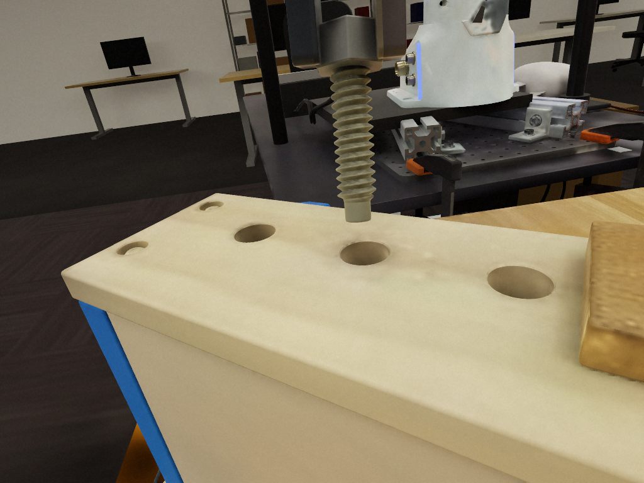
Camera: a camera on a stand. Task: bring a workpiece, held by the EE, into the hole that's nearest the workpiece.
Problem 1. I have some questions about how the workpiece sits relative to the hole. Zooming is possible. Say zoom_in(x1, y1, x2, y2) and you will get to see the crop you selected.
zoom_in(250, 60, 480, 290)
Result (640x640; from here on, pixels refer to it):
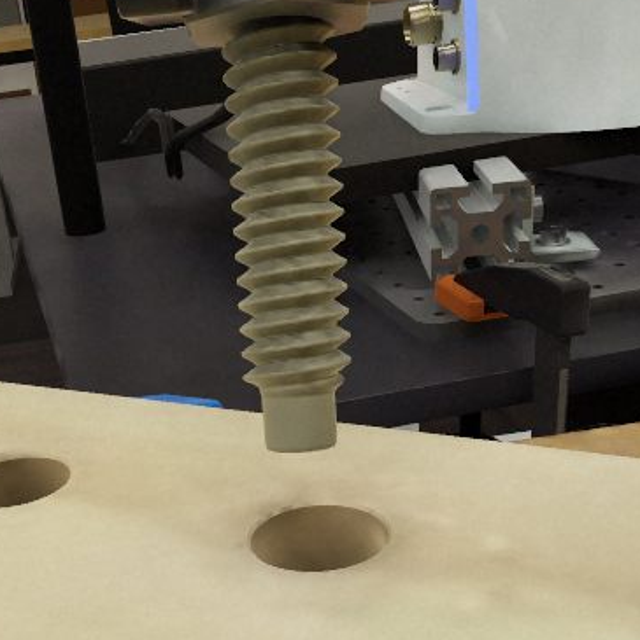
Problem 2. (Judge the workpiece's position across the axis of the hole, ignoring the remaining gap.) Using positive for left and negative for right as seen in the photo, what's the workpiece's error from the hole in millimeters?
+1.0 mm
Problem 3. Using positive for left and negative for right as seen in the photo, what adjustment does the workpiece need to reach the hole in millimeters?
-1.0 mm
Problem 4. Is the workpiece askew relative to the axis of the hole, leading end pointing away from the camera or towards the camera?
towards
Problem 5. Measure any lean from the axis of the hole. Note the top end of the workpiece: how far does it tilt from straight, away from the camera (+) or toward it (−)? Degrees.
17.3°
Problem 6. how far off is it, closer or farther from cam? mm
farther, 4.7 mm
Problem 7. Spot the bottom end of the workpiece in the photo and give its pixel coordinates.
(301, 448)
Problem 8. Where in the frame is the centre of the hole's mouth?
(318, 534)
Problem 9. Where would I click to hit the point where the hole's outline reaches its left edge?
(249, 539)
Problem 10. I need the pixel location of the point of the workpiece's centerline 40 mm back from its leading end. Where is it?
(277, 37)
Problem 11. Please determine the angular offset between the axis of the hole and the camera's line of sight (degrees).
60.7°
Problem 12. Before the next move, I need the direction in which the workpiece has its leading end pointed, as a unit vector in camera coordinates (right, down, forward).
[0.07, 0.98, 0.17]
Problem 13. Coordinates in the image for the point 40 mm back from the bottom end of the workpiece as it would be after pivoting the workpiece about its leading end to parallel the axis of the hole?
(266, 28)
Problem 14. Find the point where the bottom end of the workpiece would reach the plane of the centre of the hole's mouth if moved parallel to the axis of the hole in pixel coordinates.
(306, 513)
